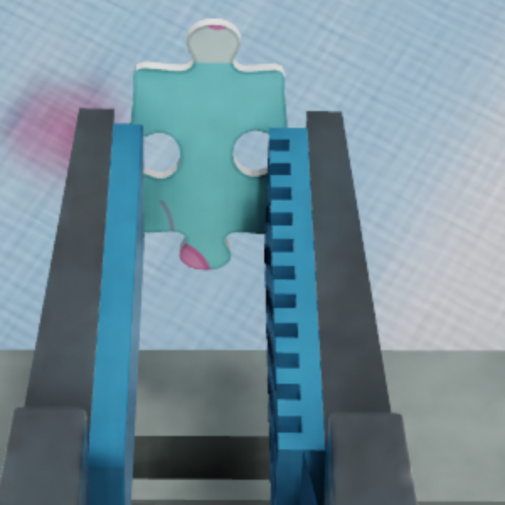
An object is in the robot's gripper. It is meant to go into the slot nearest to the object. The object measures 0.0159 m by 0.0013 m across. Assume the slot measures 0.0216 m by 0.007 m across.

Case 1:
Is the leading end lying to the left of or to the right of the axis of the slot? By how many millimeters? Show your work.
Leading end at (204, 267), slot at (223, 457)
Gap along the axis ≈ 27.8 mm
Pushed straight in, it lands at (206, 453)
Its miss has a component of 16.7 px to the left
Scale that way ≈ 8.71 px/mm
Offset = 16.7 / 8.71 = 1.9 mm
So: 1.9 mm left
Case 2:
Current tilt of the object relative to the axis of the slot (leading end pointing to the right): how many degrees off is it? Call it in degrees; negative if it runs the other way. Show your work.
Leading end at (204, 267)
20 mm back along its center line: (208, 103)
If it were straight, that would be at (203, 112)
The difference has a component of 5.2 px to the right
At about 9.99 px/mm, that's 5.2 / 9.99 = 0.5 mm
Its back end leans asin(0.5 / 20) = 1° that way, so its leading end points to the left
So: -1
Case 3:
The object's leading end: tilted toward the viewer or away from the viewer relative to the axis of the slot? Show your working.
If it were straight, the object would be seen about 50° from end-on
It's seen about 55° from end-on
Its back end leans 55 - 50 = 5° away from the viewer, so its leading end points toward the viewer
So: Toward
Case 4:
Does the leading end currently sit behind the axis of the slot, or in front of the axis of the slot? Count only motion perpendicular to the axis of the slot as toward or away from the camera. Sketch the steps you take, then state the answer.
Leading end at (204, 267), slot at (223, 457)
Gap along the axis ≈ 27.8 mm
Pushed straight in, it lands at (206, 453)
Its miss has a component of 4.6 px away from the viewer
Scale that way ≈ 6.21 px/mm
Offset = 4.6 / 6.21 = 0.7 mm
So: Behind
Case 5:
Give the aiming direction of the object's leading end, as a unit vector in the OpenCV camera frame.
[0.00, 0.83, 0.56]
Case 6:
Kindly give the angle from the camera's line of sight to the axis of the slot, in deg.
45
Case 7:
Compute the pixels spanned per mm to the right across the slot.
8.7
